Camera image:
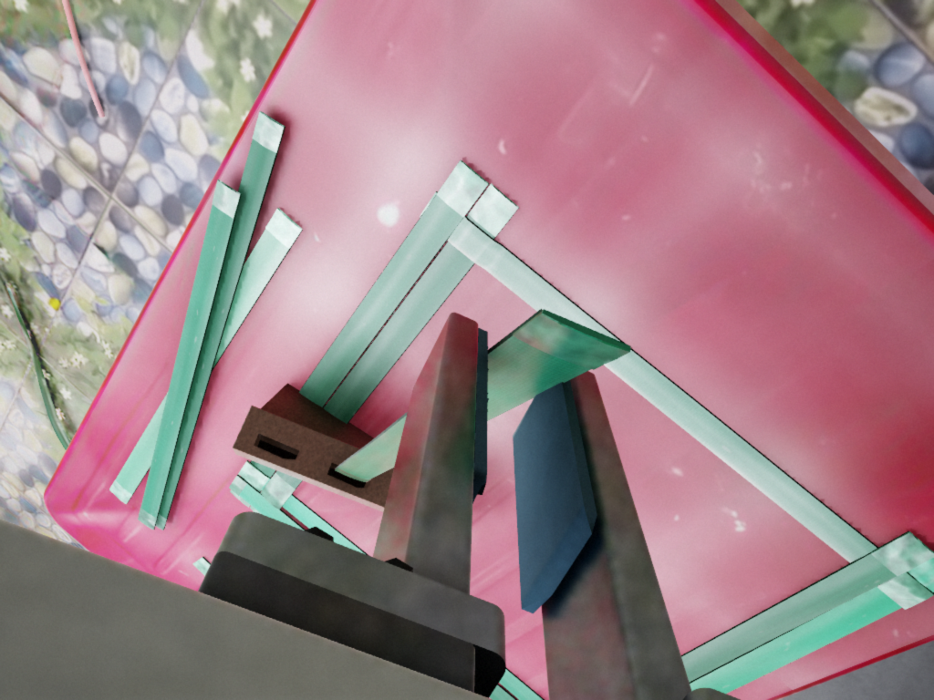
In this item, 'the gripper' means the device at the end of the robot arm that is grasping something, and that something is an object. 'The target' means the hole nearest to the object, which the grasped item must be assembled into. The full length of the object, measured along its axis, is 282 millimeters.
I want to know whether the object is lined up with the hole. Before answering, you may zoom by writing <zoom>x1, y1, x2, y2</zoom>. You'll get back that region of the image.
<zoom>290, 420, 390, 520</zoom>
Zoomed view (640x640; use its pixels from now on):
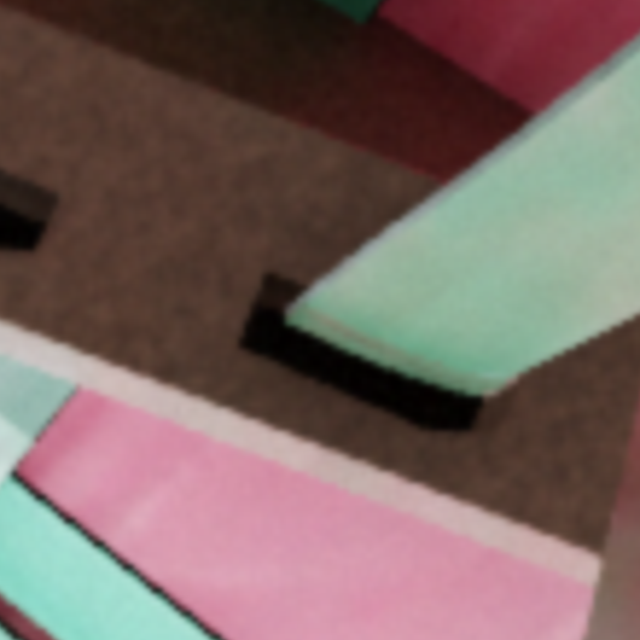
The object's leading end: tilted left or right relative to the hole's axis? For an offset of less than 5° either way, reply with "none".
none
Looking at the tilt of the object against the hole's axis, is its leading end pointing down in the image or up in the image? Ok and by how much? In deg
down, 1.0°
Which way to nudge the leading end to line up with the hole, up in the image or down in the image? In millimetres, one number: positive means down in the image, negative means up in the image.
+0.1
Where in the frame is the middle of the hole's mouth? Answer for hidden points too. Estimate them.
[378, 363]
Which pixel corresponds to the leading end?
[383, 356]
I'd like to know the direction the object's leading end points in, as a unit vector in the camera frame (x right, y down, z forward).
[-0.26, 0.22, 0.94]
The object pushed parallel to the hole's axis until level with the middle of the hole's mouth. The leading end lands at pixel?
[376, 361]
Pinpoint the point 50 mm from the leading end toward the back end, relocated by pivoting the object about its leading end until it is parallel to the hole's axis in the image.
[444, 307]
